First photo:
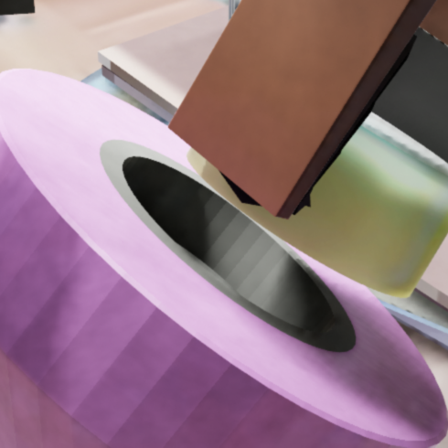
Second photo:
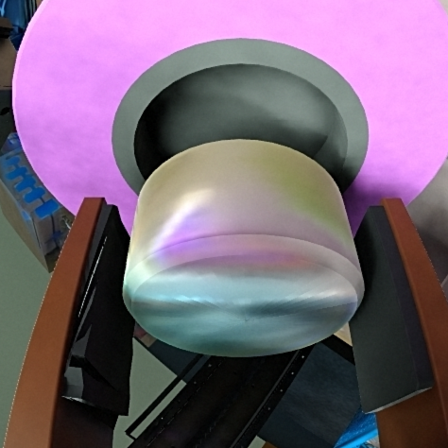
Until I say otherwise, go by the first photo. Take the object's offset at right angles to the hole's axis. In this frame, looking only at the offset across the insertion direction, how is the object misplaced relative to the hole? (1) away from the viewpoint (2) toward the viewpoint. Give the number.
2
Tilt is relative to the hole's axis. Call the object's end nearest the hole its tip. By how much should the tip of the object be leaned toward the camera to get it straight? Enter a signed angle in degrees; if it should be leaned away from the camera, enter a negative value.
-2°
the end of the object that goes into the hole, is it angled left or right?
right
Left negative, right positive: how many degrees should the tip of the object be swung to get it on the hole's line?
-6°
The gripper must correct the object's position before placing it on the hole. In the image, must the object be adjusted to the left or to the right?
To the left
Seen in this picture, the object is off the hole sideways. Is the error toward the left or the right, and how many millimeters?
Toward the right, 7.8 mm
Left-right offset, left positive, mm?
-7.8 mm
